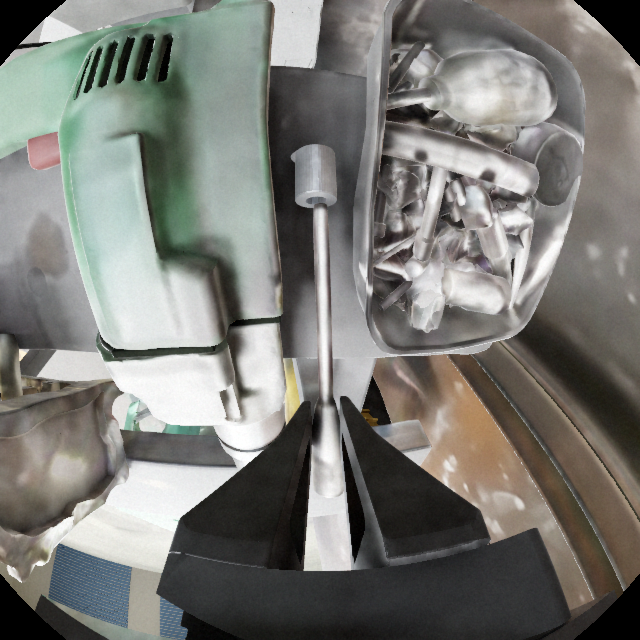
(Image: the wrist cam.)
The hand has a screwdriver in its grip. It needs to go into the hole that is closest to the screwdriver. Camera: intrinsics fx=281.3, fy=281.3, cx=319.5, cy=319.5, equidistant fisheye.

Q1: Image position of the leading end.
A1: [320, 203]

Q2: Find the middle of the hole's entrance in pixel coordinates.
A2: [316, 200]

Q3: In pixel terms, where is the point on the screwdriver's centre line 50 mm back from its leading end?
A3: [323, 338]

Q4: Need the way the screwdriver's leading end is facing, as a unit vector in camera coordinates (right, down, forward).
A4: [-0.03, -0.99, -0.15]

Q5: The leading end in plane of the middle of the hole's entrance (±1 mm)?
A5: yes

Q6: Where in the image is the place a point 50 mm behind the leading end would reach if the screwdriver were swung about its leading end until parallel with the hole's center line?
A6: [323, 341]

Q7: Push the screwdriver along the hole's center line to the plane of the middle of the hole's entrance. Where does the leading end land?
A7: [320, 202]

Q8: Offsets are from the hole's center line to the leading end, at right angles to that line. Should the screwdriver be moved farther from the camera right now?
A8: No

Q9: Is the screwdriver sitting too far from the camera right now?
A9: Yes

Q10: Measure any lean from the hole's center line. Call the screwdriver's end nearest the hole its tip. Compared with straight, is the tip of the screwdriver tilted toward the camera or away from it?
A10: The tip is tilted 8° toward the camera.

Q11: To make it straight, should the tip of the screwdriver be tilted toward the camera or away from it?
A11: The tip should be tilted 8° away from the camera.

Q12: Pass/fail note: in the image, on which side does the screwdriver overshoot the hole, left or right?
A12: Right

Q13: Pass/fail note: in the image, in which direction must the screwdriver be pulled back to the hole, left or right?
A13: Left
